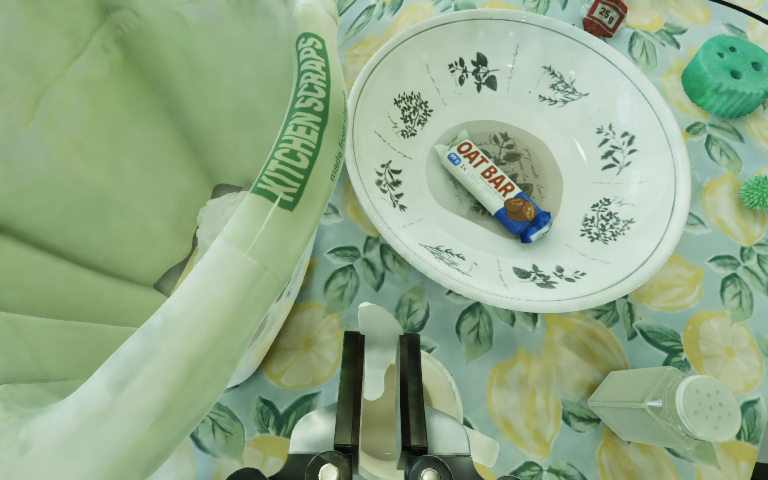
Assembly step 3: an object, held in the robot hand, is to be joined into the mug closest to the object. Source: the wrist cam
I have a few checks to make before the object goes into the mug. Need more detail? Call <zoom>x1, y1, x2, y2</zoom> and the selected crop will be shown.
<zoom>230, 170, 540, 480</zoom>
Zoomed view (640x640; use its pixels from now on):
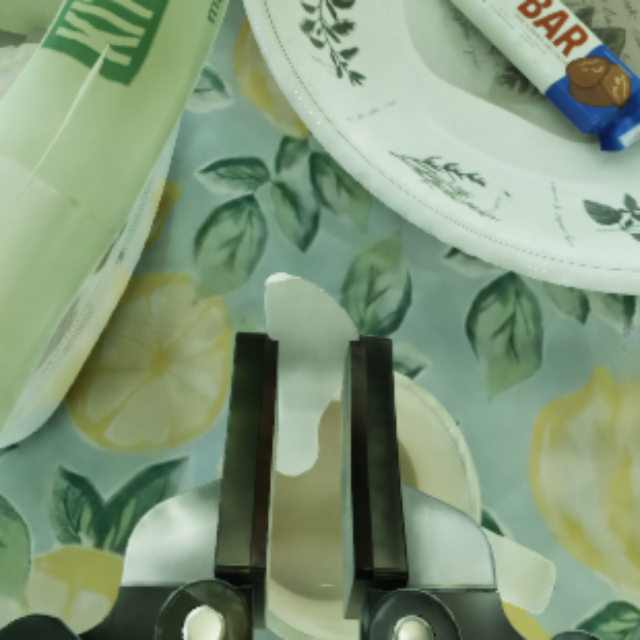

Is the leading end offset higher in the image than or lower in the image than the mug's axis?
higher

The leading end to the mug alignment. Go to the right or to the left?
right

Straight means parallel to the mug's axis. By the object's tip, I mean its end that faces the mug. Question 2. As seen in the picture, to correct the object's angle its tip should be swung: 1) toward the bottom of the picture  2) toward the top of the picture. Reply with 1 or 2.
2

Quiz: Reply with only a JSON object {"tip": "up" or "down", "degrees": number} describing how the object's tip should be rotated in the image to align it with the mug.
{"tip": "up", "degrees": 7.8}

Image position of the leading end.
[291, 472]

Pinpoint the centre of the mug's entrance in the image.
[349, 498]

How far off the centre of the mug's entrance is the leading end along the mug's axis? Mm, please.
Can't tell exactly when looking along the axis: probably 0 to 21 mm. A side view would help.

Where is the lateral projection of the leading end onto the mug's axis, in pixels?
[351, 499]

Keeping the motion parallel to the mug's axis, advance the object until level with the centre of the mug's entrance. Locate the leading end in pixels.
[290, 472]

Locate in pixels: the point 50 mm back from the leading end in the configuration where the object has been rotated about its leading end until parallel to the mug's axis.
[295, 469]
